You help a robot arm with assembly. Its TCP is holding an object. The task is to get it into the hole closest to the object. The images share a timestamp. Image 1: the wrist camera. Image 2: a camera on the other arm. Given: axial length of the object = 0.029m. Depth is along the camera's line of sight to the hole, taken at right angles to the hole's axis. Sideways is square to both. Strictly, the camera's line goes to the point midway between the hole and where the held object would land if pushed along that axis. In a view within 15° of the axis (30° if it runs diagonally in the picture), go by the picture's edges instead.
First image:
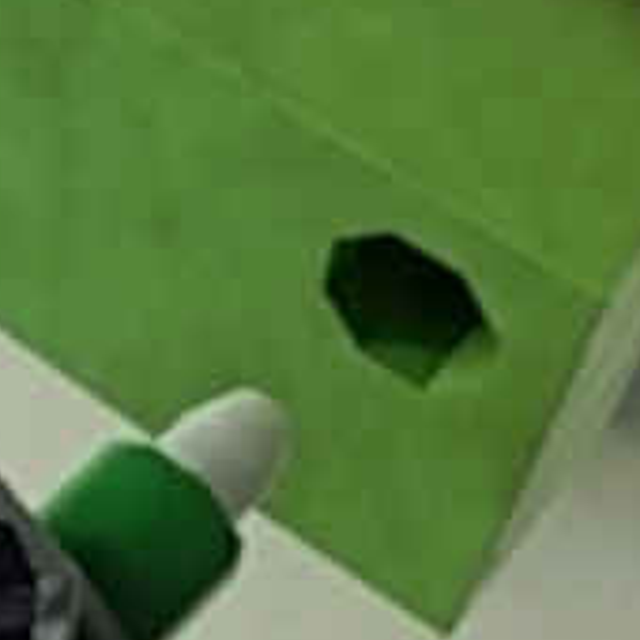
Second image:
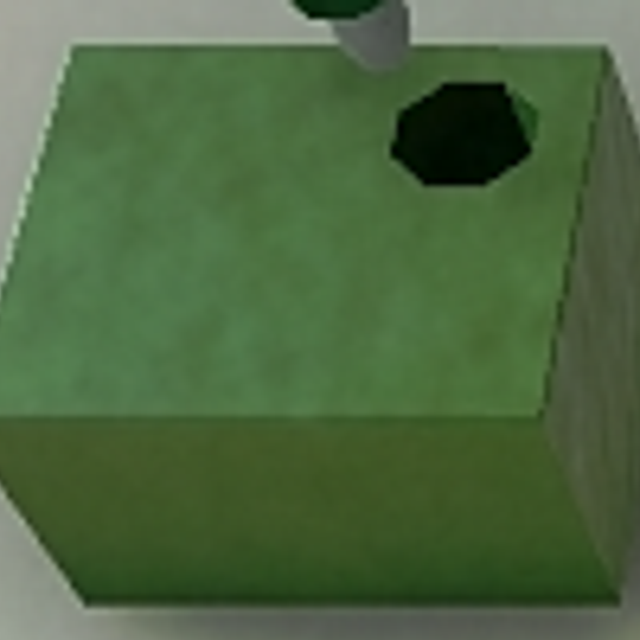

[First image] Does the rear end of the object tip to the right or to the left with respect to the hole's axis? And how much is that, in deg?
Left, 2 degrees
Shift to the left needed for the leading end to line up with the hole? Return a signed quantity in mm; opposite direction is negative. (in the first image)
-2.5
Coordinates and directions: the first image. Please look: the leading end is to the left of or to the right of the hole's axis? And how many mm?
Left, 2.5 mm
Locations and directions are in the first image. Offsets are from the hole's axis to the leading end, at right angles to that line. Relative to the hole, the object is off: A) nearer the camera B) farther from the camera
B
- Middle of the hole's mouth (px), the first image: [408, 314]
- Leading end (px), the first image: [265, 415]
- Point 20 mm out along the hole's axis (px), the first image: [227, 516]
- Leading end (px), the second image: [386, 54]
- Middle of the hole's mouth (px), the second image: [465, 133]
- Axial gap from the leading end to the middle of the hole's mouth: 11.3 mm
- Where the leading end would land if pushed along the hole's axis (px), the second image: [427, 150]
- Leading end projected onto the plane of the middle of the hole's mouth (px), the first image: [363, 308]
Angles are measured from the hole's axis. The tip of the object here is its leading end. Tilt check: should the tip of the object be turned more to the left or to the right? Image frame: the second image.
left
